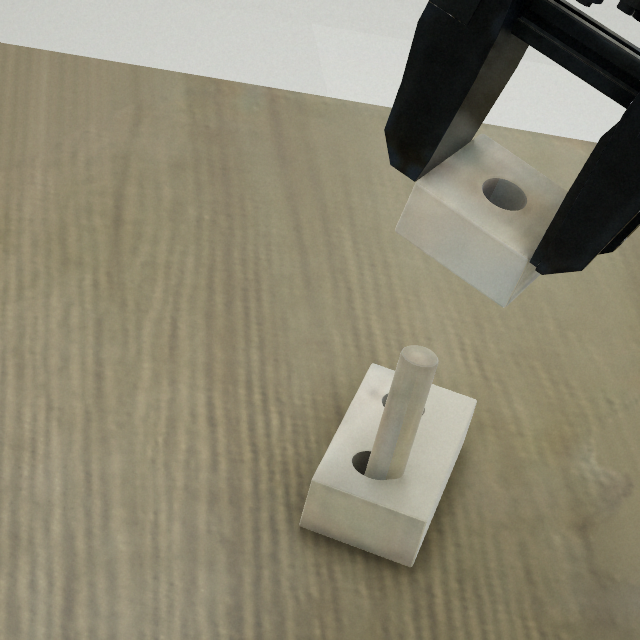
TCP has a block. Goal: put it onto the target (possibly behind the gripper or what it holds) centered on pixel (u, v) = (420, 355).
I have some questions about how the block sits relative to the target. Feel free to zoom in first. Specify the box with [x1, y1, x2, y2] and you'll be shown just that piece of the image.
[320, 90, 640, 410]
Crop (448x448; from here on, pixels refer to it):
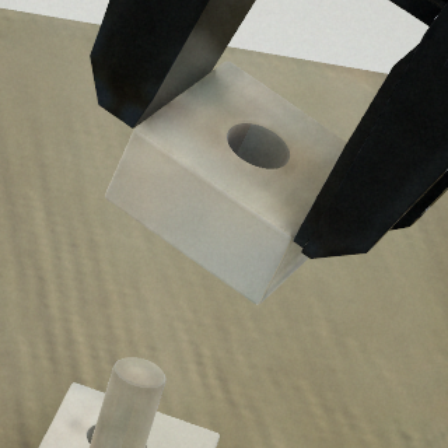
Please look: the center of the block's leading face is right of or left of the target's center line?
right
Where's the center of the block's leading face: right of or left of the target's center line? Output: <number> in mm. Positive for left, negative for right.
-5.5
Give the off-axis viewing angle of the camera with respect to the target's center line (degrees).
59.0
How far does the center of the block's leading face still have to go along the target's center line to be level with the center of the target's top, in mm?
36.1 mm
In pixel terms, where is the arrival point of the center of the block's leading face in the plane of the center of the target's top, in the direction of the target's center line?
[166, 399]
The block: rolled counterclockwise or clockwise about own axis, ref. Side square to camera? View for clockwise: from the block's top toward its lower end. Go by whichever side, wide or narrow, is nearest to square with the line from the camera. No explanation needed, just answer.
clockwise
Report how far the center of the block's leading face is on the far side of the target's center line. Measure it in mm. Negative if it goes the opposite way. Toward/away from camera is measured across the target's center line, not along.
-6.2
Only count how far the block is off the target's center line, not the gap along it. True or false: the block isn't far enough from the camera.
True
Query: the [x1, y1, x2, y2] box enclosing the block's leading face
[101, 126, 343, 308]
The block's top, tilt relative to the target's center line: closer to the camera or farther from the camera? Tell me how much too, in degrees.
10.0 degrees closer
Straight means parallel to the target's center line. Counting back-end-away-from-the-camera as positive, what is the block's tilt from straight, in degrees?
-10.0 degrees
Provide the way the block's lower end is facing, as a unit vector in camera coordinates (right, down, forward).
[-0.30, 0.69, 0.66]
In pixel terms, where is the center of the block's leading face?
[224, 214]
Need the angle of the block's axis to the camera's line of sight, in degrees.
53.0
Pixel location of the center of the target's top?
[140, 371]
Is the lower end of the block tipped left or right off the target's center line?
left
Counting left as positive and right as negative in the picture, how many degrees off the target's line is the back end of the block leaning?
-6.8°
